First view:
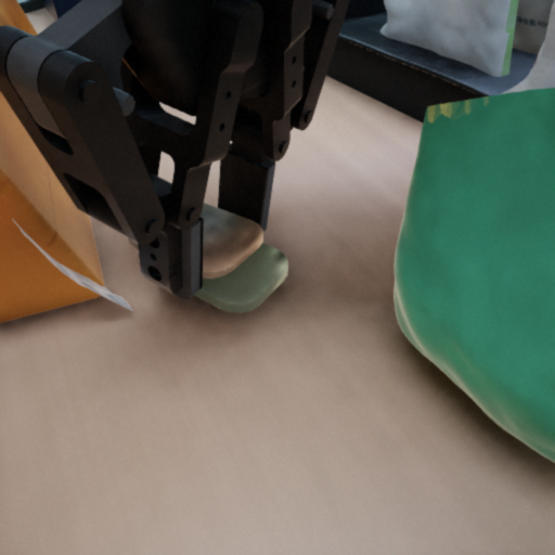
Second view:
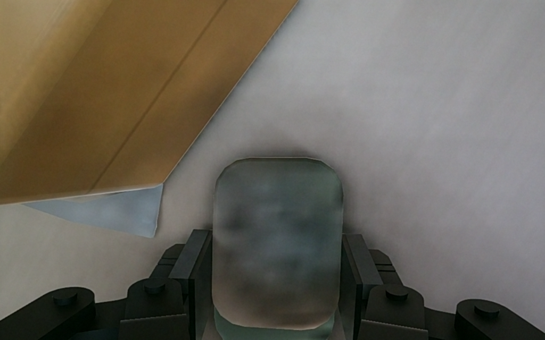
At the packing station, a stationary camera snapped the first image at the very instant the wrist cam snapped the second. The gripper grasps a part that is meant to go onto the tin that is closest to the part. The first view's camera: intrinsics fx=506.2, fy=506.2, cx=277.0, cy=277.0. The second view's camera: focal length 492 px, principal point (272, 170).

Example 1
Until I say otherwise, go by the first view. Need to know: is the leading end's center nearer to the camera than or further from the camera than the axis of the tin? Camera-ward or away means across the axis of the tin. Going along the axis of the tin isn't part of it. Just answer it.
further

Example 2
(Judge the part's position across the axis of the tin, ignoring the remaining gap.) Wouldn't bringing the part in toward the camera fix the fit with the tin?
Yes
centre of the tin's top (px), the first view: (219, 257)
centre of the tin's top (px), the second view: (275, 276)

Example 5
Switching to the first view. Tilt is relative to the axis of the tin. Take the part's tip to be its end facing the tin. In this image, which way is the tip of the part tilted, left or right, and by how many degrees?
Right, 3.1 degrees

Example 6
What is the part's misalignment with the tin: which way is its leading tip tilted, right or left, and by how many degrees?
Right, 3.1 degrees
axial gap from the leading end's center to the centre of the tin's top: 4 mm
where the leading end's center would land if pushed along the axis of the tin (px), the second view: (276, 238)
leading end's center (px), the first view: (195, 238)
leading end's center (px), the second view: (276, 242)
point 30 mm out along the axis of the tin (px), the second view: (274, 320)
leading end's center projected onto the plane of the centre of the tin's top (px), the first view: (195, 245)

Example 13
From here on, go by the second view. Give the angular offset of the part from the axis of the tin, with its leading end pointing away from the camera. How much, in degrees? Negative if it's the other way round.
+3.4

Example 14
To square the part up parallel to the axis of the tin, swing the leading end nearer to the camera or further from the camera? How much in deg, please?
3.4 degrees nearer
